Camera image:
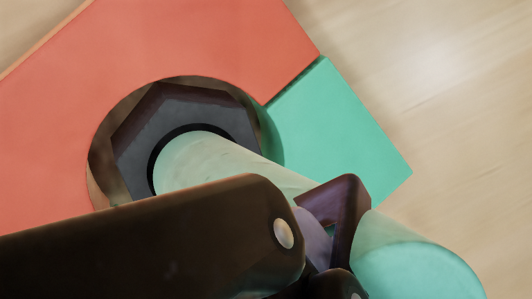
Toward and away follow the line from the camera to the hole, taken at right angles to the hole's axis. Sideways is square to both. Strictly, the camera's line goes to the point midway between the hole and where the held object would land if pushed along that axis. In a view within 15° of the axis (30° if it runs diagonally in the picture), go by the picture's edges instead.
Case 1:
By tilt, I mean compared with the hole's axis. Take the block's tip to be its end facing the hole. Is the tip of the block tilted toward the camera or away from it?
away
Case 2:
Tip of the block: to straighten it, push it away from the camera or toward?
Toward
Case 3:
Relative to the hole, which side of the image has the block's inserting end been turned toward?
Left
